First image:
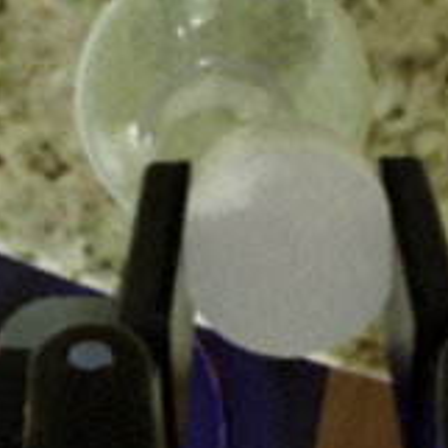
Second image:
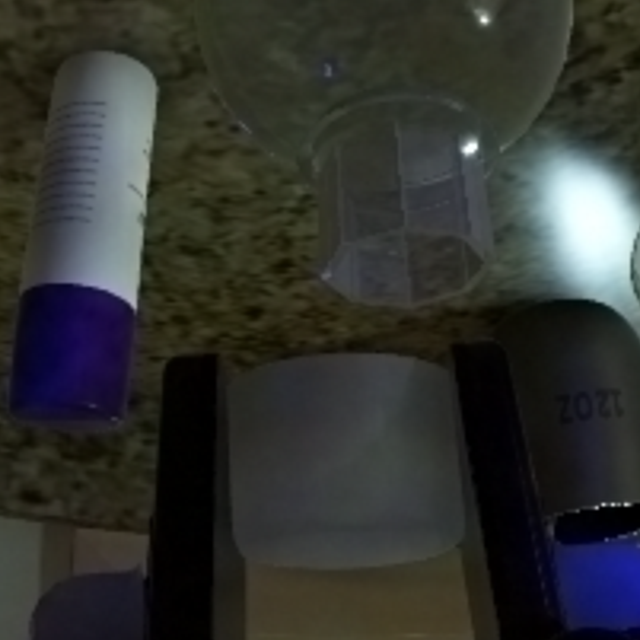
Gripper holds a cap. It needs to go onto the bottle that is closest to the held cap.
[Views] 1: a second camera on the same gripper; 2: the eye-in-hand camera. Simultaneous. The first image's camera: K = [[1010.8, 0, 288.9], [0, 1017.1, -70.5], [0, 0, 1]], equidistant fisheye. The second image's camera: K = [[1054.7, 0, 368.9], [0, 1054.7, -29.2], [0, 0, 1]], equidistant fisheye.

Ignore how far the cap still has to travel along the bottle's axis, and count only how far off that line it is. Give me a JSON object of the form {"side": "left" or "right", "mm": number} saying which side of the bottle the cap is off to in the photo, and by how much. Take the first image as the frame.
{"side": "right", "mm": 9.6}

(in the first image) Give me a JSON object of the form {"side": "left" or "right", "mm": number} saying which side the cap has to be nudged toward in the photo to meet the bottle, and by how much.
{"side": "left", "mm": 9.6}

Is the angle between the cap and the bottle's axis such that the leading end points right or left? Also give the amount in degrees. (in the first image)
0 degrees

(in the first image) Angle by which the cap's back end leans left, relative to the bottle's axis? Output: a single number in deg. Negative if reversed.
0

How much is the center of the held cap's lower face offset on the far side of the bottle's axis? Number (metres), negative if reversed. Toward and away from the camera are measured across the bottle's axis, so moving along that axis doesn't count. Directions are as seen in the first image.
+0.0024
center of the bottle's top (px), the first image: [218, 164]
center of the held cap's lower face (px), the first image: [284, 215]
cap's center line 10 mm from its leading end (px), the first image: [287, 238]
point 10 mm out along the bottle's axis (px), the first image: [216, 182]
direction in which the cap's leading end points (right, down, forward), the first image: [-0.05, -0.02, 1.00]
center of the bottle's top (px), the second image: [408, 270]
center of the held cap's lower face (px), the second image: [341, 395]
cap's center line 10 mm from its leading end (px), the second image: [345, 474]
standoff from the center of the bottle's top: 0.0179 m
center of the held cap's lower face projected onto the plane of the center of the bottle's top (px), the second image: [334, 265]
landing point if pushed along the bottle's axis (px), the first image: [279, 178]

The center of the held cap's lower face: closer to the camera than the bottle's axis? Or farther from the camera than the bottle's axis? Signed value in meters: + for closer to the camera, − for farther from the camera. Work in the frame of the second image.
+0.0027

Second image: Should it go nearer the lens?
No
